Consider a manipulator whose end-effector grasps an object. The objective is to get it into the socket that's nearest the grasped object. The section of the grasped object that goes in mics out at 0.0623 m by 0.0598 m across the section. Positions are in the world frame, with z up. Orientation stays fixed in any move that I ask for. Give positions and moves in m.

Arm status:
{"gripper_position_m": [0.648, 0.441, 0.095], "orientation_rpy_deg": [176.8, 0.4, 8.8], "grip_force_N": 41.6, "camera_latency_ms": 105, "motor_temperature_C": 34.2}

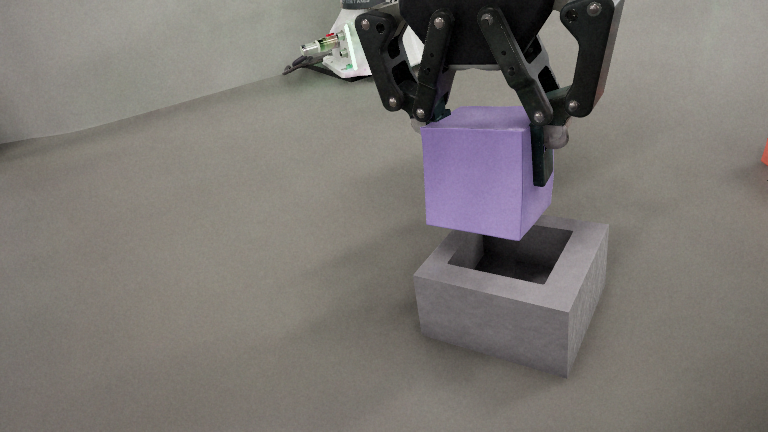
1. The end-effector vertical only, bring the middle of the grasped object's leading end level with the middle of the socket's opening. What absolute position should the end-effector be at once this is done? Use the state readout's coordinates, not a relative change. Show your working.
Now at [0.648, 0.441, 0.095]
Move by [0.000, 0.000, -0.023]
x: 0.648 + 0.000 = 0.648
y: 0.441 + 0.000 = 0.441
z: 0.095 - 0.023 = 0.072
Answer: [0.648, 0.441, 0.072]

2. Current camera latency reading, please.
105 ms
